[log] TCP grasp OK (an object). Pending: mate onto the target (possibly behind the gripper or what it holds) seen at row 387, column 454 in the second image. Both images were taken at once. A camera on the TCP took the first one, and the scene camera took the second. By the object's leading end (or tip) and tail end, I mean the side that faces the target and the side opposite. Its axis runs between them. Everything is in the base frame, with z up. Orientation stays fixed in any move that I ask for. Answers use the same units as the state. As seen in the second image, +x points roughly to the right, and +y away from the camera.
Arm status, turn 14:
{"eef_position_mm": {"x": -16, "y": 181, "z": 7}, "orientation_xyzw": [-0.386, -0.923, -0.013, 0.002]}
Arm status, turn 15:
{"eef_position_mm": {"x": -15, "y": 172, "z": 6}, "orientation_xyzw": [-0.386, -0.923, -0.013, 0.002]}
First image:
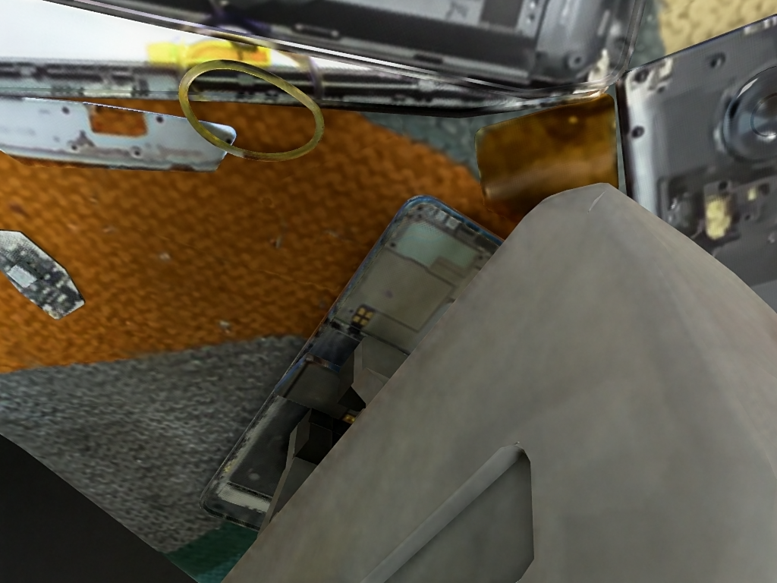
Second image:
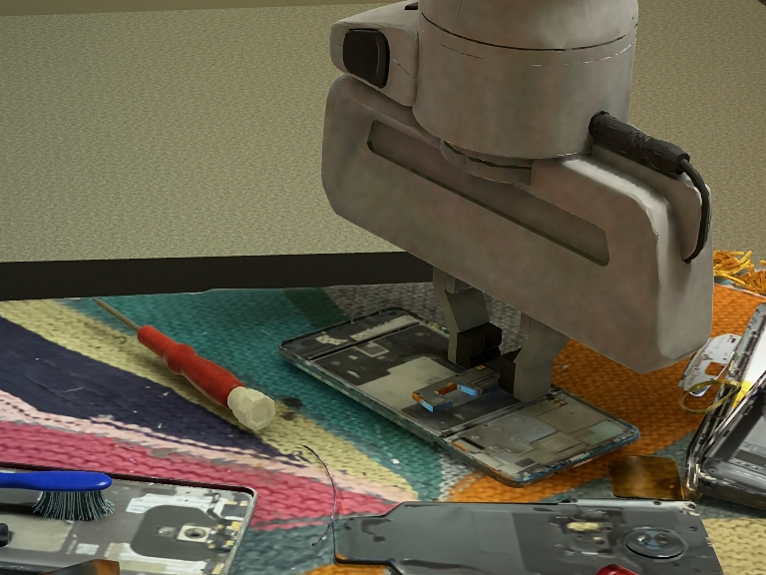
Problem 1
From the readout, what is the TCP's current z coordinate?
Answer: 6 mm
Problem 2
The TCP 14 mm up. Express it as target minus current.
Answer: {"x": 0, "y": 0, "z": 14}
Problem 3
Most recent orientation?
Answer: [-0.386, -0.923, -0.013, 0.002]
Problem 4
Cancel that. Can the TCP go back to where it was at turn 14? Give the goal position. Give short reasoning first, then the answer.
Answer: Now at {"x": -15, "y": 172, "z": 6}
Move by {"x": -1, "y": 9, "z": 1}
x: -15 - 1 = -16
y: 172 + 9 = 181
z: 6 + 1 = 7
Answer: {"x": -16, "y": 181, "z": 7}
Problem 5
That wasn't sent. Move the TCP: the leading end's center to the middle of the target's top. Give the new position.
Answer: {"x": -25, "y": 173, "z": 3}
